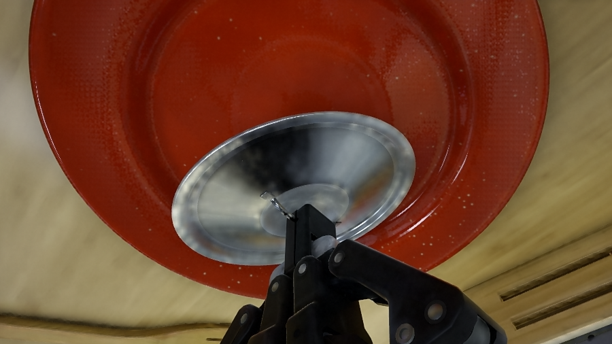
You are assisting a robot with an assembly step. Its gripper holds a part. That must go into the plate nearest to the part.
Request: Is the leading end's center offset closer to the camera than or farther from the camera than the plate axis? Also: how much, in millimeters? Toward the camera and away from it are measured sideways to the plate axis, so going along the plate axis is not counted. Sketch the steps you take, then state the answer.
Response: Leading end at (301, 197), plate at (306, 154)
Gap along the axis ≈ 20.8 mm
Pushed straight in, it lands at (302, 174)
Its miss has a component of 20.0 px farther from the camera
Scale that way ≈ 1.54 px/mm
Offset = 20.0 / 1.54 = 13.0 mm
Final answer: 13.0 mm farther
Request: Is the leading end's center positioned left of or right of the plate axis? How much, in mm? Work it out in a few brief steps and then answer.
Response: Leading end at (301, 197), plate at (306, 154)
Gap along the axis ≈ 20.8 mm
Pushed straight in, it lands at (302, 174)
Its miss has a component of 3.5 px left
Scale that way ≈ 1.85 px/mm
Offset = 3.5 / 1.85 = 1.9 mm
Final answer: 1.9 mm left
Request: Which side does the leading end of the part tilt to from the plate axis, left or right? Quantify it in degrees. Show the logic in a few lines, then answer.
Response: Leading end at (301, 197)
10 mm back along its center line: (306, 213)
If it were straight, that would be at (300, 210)
The difference has a component of 5.7 px right
At about 2.03 px/mm, that's 5.7 / 2.03 = 2.8 mm
Its back end leans asin(2.8 / 10) = 16° that way, so its leading end points left
Final answer: 16° left
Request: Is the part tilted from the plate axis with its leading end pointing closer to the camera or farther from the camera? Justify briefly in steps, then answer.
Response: Leading end at (301, 197)
10 mm back along its center line: (306, 213)
If it were straight, that would be at (300, 210)
The difference has a component of 4.1 px farther from the camera
At about 1.54 px/mm, that's 4.1 / 1.54 = 2.7 mm
Its back end leans asin(2.7 / 10) = 16° that way, so its leading end points closer to the camera
Final answer: closer
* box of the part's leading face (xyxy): [186, 117, 399, 252]
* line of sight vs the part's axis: 56°
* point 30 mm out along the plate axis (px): (305, 188)
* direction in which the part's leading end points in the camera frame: [-0.31, -0.79, 0.53]
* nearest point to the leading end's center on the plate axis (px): (305, 177)
